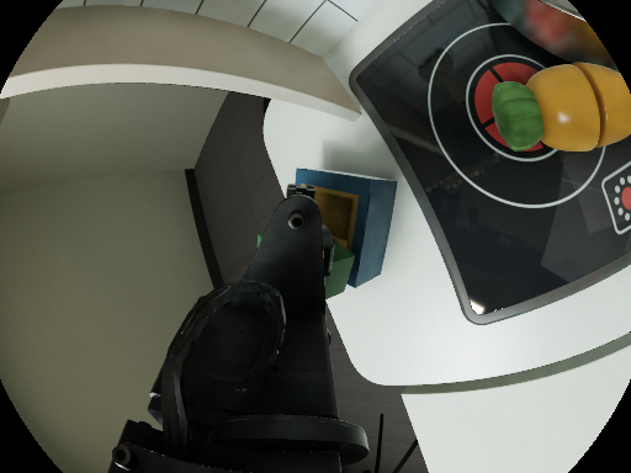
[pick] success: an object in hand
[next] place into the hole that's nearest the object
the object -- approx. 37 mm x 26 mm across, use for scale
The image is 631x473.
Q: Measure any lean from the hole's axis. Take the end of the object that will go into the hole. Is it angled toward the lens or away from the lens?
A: Toward the lens

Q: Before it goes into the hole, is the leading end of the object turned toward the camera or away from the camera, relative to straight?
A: toward

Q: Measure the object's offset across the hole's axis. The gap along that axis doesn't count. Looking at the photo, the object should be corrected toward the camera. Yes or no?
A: No

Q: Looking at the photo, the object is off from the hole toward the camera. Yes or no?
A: Yes

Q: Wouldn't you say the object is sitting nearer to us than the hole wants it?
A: Yes

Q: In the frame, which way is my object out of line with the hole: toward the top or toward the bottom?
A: bottom

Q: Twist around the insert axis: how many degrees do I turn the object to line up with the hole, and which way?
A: 11°, counterclockwise

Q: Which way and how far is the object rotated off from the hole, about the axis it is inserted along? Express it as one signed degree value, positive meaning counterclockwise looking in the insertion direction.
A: -11°

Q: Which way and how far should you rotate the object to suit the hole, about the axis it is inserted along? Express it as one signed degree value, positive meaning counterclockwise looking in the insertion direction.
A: +11°
